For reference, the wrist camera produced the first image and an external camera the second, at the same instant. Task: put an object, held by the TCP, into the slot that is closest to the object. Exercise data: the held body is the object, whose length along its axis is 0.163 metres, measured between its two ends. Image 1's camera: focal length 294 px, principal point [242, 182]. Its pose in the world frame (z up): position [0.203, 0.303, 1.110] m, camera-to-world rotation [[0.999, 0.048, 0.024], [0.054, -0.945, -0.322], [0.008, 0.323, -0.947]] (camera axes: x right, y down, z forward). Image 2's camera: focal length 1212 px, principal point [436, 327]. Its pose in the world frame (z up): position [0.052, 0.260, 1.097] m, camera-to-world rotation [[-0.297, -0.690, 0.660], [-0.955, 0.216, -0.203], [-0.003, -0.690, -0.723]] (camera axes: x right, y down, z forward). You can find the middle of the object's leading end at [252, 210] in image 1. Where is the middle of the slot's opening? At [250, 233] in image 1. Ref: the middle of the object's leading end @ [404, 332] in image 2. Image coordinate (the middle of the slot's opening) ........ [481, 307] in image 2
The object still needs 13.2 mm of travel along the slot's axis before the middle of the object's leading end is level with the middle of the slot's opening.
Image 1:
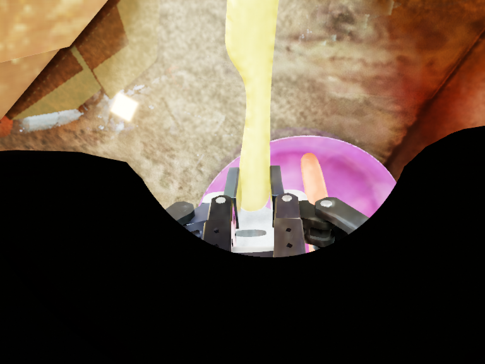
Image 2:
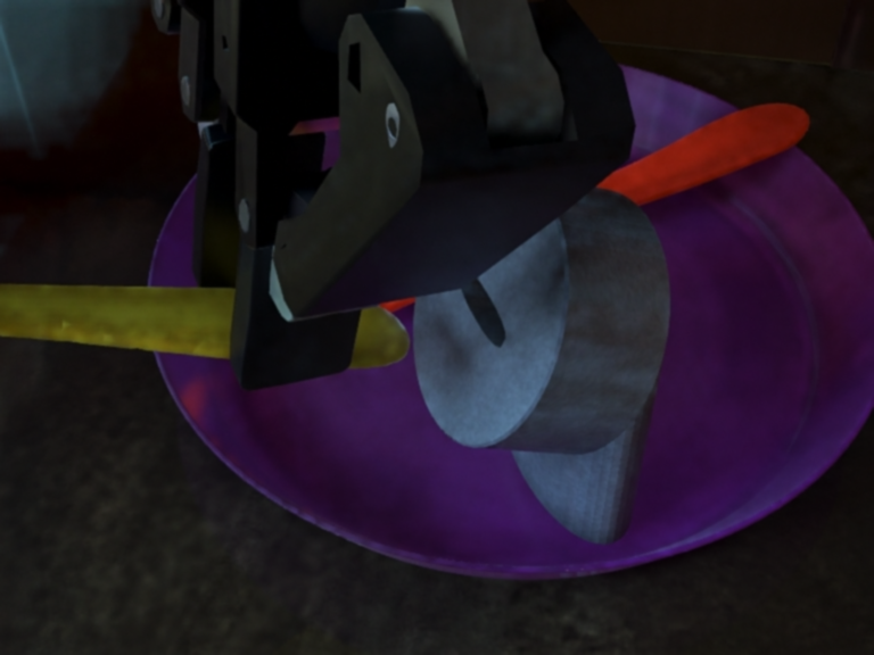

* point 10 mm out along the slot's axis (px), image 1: [251, 224]
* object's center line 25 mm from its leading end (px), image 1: [252, 185]
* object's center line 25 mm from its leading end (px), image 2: [292, 328]
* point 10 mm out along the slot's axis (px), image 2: [439, 300]
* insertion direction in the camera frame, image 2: [0.86, 0.11, 0.50]
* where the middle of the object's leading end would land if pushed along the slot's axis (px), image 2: [459, 339]
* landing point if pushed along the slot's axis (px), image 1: [251, 222]
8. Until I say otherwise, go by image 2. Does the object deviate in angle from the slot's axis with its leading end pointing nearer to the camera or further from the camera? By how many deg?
1° further
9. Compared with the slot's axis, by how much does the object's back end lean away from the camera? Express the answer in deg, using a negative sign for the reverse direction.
-1
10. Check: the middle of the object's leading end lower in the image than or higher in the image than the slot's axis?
lower
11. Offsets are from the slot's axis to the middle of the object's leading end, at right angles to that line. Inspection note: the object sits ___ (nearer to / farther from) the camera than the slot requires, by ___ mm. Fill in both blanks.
Farther from, 6.9 mm
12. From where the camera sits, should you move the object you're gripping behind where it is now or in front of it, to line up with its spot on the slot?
In front
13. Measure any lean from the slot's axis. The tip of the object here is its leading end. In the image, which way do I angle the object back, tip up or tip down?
Tip down
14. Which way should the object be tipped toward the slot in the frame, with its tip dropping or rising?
dropping
